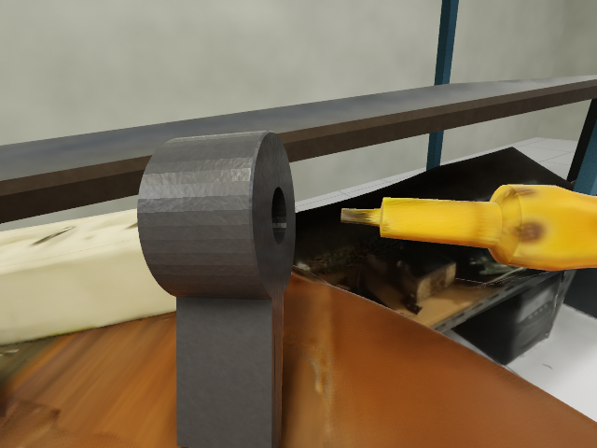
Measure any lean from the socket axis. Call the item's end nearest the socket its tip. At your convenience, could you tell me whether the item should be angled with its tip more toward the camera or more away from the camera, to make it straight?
Toward

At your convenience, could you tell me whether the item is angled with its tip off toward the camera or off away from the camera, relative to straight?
Away

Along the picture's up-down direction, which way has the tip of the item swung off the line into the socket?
Upward

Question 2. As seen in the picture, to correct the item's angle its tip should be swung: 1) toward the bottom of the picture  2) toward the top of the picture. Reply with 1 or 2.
1

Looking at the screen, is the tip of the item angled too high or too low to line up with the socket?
Too high
